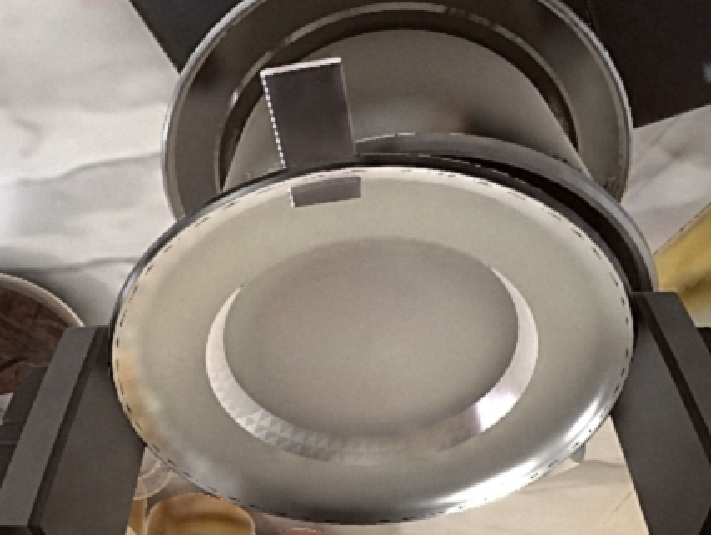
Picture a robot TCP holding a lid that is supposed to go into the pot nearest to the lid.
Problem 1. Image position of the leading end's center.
(370, 339)
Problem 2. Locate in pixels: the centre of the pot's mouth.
(420, 358)
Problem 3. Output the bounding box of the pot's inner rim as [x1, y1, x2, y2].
[187, 158, 645, 486]
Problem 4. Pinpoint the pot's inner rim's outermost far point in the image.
(425, 487)
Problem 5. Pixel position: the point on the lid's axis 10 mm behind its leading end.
(373, 392)
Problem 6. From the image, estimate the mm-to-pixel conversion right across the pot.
6.7
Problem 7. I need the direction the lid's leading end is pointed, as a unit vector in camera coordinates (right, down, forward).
[-0.04, -0.76, 0.65]
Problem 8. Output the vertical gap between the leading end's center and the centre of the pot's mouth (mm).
1.0 mm
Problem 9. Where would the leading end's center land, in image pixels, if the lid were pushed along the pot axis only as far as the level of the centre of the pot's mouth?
(370, 334)
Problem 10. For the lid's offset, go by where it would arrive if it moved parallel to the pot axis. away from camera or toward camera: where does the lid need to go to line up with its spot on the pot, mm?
away from camera, 5.9 mm
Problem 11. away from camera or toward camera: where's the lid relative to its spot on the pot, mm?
toward camera, 5.9 mm
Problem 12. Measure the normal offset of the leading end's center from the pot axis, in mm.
9.2 mm
